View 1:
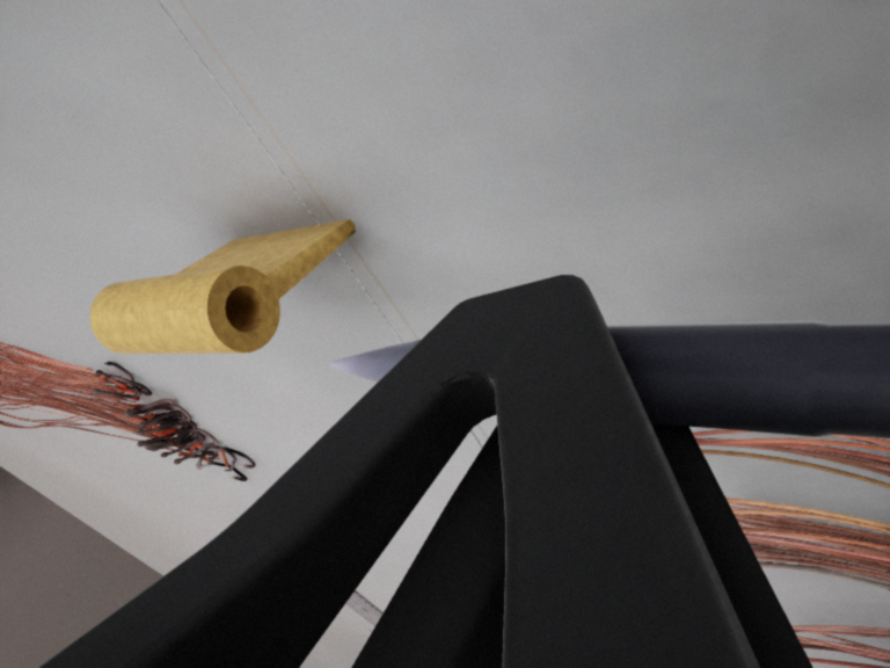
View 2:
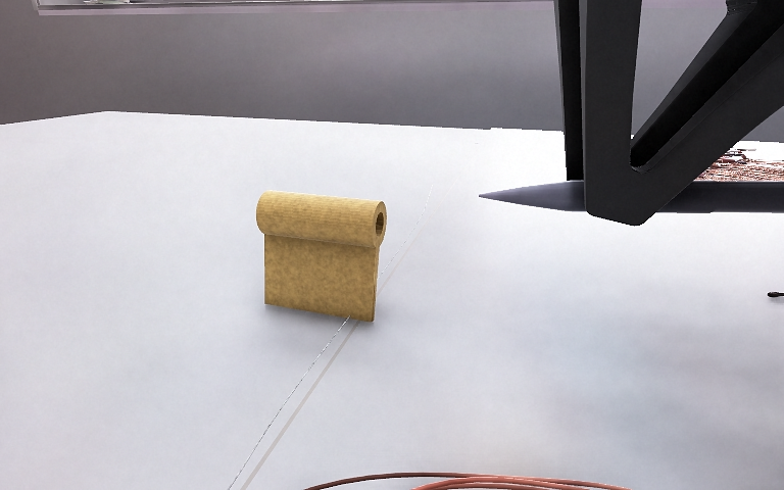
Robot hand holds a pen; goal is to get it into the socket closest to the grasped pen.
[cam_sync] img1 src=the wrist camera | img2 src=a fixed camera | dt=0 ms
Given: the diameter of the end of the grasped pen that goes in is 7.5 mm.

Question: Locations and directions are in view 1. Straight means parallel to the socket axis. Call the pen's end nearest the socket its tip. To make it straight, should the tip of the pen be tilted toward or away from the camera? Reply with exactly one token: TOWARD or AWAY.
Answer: TOWARD
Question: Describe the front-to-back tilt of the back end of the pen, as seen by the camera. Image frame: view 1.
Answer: Leaning toward the camera
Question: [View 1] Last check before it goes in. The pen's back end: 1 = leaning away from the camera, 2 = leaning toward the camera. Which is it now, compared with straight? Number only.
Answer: 2
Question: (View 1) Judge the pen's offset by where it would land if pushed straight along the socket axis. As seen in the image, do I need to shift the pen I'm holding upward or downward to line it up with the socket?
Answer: upward
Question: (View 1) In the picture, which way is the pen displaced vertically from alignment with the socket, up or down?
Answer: Down
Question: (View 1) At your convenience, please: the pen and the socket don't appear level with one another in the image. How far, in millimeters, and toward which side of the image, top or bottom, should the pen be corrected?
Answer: Toward the top, 9 mm
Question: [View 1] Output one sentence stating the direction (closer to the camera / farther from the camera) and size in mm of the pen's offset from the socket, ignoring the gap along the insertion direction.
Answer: The pen is 9 mm closer to the camera.
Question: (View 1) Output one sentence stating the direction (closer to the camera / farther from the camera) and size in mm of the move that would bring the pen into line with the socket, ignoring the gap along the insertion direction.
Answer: Move it 9 mm farther from the camera.
